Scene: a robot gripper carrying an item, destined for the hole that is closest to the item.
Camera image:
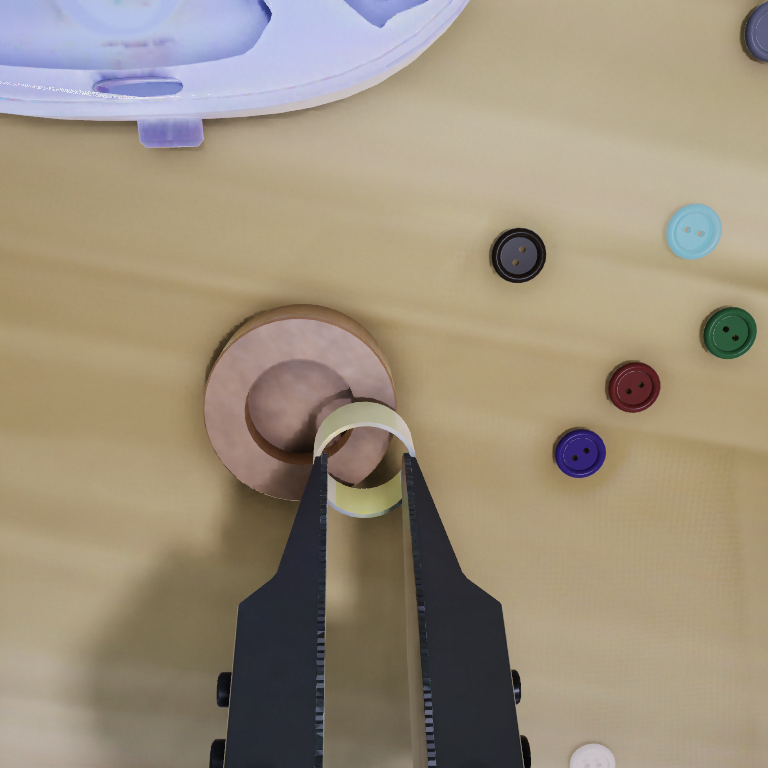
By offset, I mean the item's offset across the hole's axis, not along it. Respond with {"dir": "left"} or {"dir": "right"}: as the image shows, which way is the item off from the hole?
{"dir": "right"}
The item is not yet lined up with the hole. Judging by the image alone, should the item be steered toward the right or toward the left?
Toward the left
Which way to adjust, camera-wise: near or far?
Near.
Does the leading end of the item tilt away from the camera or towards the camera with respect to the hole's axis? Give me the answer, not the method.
towards
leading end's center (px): (363, 447)
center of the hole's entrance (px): (300, 412)
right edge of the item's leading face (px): (412, 449)
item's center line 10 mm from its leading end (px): (365, 469)
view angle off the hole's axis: 18°
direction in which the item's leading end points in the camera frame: [-0.06, -0.32, 0.95]
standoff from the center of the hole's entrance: 3 mm
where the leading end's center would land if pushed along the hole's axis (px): (363, 442)
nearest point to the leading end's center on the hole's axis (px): (299, 418)
